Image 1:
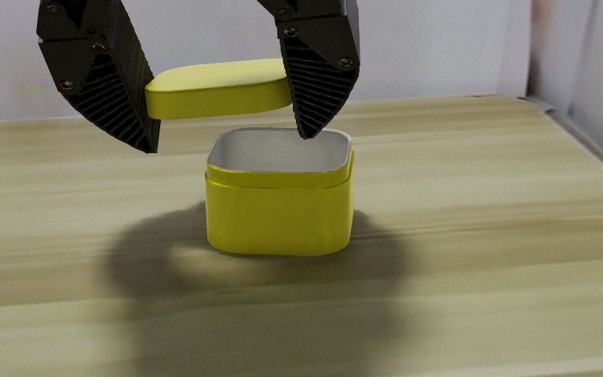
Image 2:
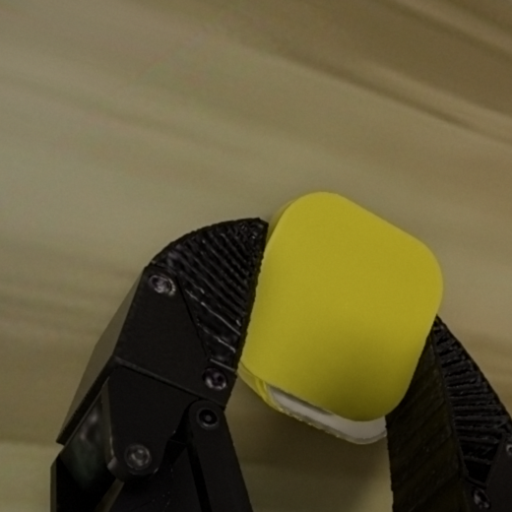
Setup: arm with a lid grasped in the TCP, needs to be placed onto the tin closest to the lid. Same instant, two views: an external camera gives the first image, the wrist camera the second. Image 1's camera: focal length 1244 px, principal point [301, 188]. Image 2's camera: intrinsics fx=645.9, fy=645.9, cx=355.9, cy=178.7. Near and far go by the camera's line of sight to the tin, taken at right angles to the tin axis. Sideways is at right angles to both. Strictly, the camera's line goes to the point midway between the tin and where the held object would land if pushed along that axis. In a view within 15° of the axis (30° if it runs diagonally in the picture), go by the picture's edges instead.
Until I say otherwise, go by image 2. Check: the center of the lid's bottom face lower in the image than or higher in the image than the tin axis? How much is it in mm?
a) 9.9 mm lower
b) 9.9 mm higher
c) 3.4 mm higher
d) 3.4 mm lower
b
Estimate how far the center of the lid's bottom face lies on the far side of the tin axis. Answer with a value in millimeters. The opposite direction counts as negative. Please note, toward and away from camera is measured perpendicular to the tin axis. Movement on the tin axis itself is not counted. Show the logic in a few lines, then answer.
Image 2: leading end at [331, 304], tin at [355, 350]
Image 1: leading end at [225, 101], tin at [280, 148]
Let g be the gap along the axis, d the offset away from image 2's camera, and s the offset downward in image 2
s ≈ -9.9 mm
In image 2 it looks -11.8 mm out along the axis: 0.48 g + 0.88 d + 0.04 s = -11.8
In image 1 it looks 18.5 mm out along the axis: 0.94 g - 0.01 d - 0.33 s = 18.5
Solving: g = 16.0 mm, d = -21.7 mm
=> -21.7
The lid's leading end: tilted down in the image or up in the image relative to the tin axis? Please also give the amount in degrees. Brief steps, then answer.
Leading end at [331, 304]
10 mm back along its center line: [344, 304]
If it were straight, that would be at [345, 309]
The difference has a component of 3.8 px up in the image
At about 3.63 px/mm, that's 3.8 / 3.63 = 1.0 mm
Its tail end leans asin(1.0 / 10) = 6° that way, so its leading end points down in the image
=> 6° down
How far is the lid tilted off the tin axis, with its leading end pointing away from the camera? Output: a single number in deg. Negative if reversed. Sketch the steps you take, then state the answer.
Leading end at [331, 304]
10 mm back along its center line: [344, 304]
If it were straight, that would be at [345, 309]
The difference has a component of 3.0 px toward the camera
At about 3.21 px/mm, that's 3.0 / 3.21 = 0.9 mm
Its tail end leans asin(0.9 / 10) = 5° that way, so its leading end points away from the camera
=> +5
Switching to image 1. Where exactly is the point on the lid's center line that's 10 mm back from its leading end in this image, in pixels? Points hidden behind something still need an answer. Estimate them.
[222, 76]
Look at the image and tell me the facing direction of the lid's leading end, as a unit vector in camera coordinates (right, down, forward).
[0.10, 0.96, 0.26]
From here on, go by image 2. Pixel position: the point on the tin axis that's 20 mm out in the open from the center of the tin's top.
[384, 363]
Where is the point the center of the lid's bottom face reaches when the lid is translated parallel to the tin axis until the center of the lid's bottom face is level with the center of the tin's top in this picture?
[311, 297]
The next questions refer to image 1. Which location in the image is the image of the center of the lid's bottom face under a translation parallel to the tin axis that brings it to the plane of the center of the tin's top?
[226, 140]
